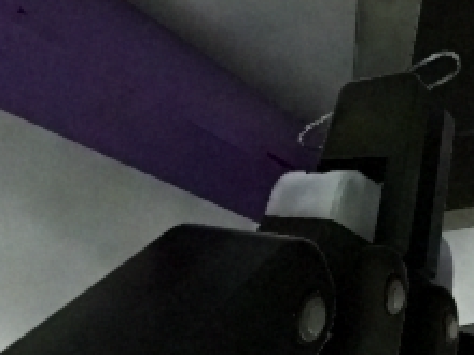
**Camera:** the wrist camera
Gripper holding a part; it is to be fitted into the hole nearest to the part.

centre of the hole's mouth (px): (281, 162)
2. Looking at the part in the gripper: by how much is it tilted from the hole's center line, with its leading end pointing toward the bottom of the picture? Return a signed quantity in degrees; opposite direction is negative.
-6.3
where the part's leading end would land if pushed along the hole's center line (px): (284, 158)
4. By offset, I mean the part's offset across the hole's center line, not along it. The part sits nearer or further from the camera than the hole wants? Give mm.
Further, 2 mm.
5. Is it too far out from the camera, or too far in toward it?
Too far out from the camera, 2 mm.
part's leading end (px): (302, 146)
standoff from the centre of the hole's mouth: 6 mm
